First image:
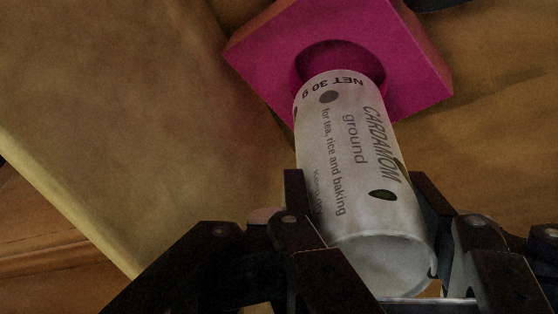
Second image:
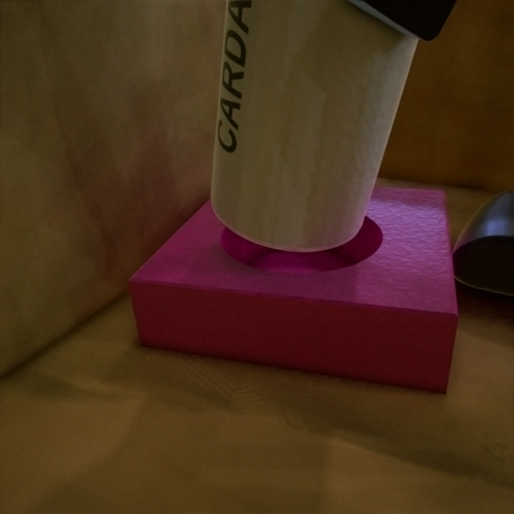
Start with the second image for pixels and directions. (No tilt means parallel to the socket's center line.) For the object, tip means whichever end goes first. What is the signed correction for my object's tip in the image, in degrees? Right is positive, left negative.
10.7°

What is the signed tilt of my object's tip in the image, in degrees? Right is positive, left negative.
-10.7°

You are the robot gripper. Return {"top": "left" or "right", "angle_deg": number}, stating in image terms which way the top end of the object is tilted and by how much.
{"top": "right", "angle_deg": 10.7}

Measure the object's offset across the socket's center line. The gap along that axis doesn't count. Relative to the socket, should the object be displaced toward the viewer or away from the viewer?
Away from the viewer

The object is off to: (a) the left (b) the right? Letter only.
a

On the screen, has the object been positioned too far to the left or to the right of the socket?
It has been positioned too far to the left.

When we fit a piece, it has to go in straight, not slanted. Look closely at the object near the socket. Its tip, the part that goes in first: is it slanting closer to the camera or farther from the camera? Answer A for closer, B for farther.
B

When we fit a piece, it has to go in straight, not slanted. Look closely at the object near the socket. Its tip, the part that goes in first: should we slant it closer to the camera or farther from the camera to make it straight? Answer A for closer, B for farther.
A

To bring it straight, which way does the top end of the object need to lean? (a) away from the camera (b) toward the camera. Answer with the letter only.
a
